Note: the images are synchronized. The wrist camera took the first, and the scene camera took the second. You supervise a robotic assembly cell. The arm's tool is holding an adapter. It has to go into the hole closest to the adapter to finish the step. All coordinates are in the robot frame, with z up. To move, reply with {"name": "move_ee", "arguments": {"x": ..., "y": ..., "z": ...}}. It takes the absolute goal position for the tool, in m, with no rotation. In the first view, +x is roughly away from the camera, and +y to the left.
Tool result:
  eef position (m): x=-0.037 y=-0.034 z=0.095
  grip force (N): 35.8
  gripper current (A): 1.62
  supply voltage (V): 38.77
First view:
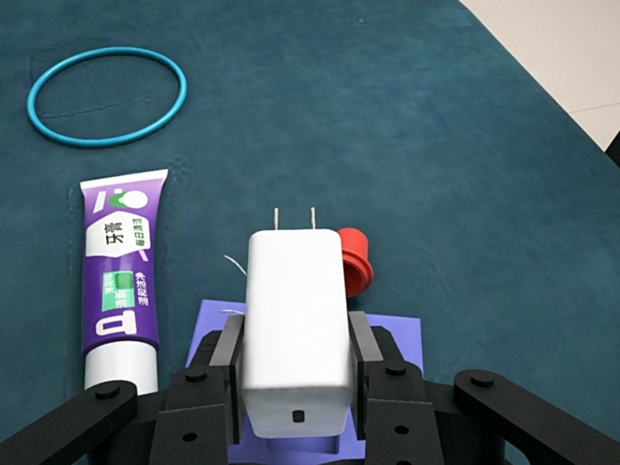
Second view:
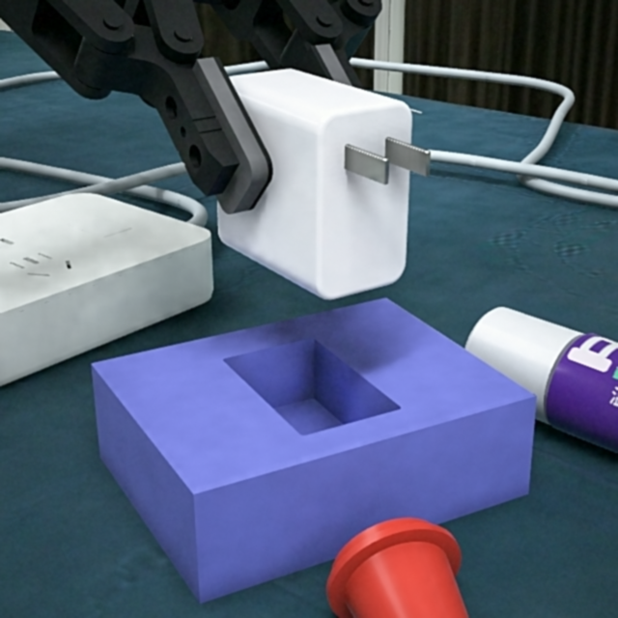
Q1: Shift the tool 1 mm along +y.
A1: {"name": "move_ee", "arguments": {"x": -0.037, "y": -0.033, "z": 0.095}}
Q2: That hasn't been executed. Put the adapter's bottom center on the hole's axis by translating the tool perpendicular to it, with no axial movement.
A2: {"name": "move_ee", "arguments": {"x": -0.033, "y": -0.037, "z": 0.095}}
